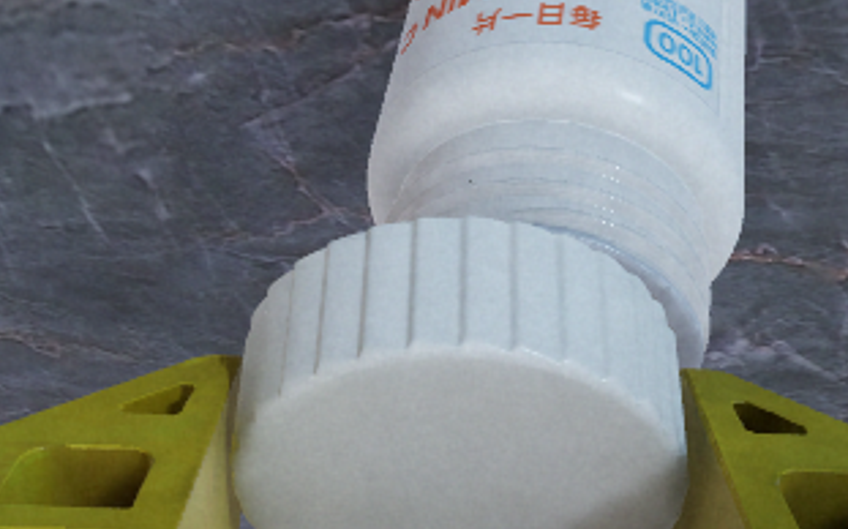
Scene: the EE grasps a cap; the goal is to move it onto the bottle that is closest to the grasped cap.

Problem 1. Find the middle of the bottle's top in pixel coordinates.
(531,347)
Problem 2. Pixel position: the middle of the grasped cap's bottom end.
(459,366)
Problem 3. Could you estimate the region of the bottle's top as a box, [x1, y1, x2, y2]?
[368, 231, 705, 448]
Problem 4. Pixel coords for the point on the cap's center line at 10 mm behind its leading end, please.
(458,451)
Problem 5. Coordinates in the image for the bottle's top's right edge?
(702,376)
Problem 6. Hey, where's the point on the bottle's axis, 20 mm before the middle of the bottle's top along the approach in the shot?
(509,508)
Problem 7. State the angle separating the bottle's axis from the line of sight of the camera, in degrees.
51
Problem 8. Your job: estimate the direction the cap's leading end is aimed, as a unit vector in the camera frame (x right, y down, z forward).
[0.05, -0.69, 0.73]
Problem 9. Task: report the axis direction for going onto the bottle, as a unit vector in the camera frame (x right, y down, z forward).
[0.17, -0.69, 0.70]
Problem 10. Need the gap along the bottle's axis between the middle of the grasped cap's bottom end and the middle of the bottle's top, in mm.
11
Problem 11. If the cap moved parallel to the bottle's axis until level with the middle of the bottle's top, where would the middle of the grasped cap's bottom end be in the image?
(474,280)
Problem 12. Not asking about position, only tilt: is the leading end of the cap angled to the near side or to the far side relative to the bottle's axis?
far side
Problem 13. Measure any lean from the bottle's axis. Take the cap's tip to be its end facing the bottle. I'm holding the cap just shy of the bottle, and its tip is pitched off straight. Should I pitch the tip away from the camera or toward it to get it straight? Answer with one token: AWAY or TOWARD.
TOWARD
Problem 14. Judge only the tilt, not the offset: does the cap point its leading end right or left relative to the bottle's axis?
left
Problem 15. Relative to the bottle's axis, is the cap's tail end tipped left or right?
right
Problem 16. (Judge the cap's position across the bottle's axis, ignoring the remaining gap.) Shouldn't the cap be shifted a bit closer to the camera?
No
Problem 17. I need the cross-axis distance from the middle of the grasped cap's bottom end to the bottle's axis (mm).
12
